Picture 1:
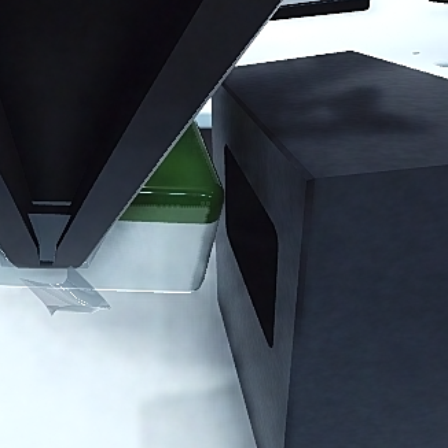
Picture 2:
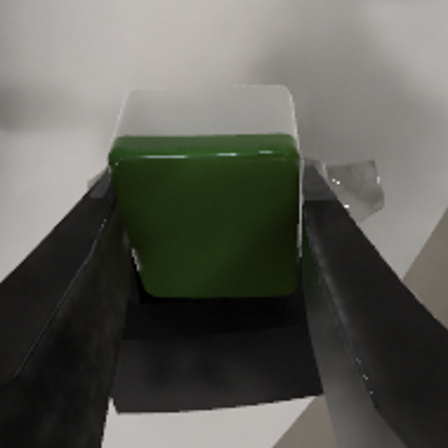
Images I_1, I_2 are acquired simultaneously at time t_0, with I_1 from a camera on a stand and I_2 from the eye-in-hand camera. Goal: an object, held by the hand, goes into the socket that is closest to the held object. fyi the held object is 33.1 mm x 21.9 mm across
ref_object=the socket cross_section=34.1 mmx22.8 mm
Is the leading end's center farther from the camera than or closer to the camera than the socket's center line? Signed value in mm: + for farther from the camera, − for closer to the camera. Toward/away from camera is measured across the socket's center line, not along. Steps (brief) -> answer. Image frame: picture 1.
Picture 1: leading end at (198, 190), socket at (244, 232)
Picture 2: leading end at (221, 263), socket at (198, 268)
Let g be the gap along the axis, d the offset away from picture 1's camera, and s the offset downward in picture 1
s ≈ -8.5 mm
In picture 1 it looks 7.1 mm out along the axis: 0.98 g + 0.2 d + 0.01 s = 7.1
In picture 2 it looks 5.4 mm across the axis (right is positive): 0.85 d - 0.53 s = 5.4
Solving: g = 7.1 mm, d = 1.1 mm
Answer: 1.1
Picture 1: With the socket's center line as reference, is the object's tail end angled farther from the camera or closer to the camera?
Closer
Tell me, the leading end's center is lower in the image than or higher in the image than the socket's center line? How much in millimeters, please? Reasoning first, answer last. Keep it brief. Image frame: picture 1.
Leading end at (198, 190), socket at (244, 232)
Gap along the axis ≈ 7.1 mm
Pushed straight in, it lands at (237, 186)
Its miss has a component of 47.0 px up in the image
Scale that way ≈ 5.51 px/mm
Offset = 47.0 / 5.51 = 8.5 mm
Answer: 8.5 mm higher
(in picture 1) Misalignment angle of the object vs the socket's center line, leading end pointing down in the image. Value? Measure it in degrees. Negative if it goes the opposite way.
8
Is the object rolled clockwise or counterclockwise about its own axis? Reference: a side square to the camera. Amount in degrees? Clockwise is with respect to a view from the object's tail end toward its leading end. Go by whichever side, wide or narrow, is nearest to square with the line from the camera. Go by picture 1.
35° clockwise
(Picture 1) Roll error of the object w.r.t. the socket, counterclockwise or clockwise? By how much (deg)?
8° clockwise
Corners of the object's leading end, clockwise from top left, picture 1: (193, 103), (231, 194), (204, 296), (178, 188)
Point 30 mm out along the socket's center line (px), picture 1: (81, 247)
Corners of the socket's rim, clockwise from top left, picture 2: (130, 243), (260, 234), (276, 293), (127, 304)
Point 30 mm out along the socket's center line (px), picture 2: (188, 168)
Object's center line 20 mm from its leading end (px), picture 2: (214, 206)
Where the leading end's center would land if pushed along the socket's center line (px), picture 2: (223, 285)
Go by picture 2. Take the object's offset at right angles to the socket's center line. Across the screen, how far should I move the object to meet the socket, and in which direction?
5.6 mm to the left
